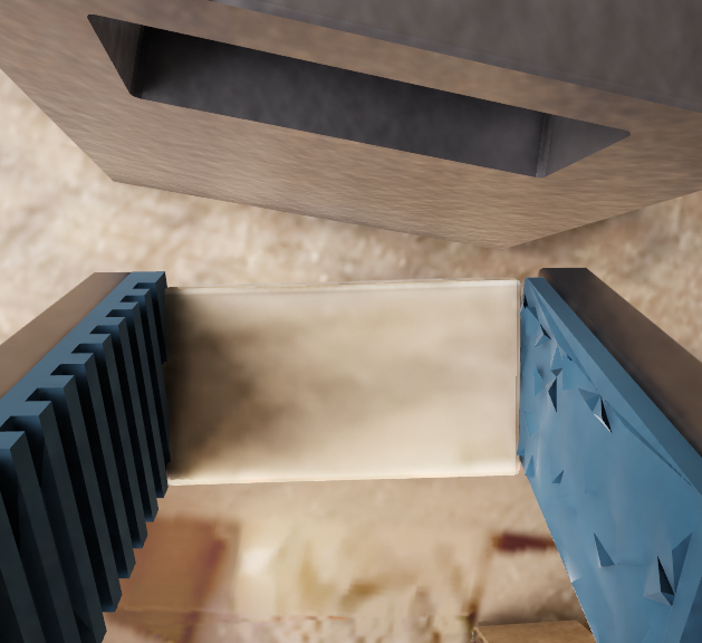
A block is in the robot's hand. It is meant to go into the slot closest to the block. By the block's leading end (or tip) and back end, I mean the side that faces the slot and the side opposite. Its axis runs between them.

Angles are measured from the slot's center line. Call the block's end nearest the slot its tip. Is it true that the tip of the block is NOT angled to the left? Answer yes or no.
no
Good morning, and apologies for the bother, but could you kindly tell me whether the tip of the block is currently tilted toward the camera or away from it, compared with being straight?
Toward
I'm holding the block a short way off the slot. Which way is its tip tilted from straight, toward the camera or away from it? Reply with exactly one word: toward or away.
toward
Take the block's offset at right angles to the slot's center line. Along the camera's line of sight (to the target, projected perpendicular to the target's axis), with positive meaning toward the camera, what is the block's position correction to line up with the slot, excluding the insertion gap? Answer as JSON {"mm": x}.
{"mm": 21.5}
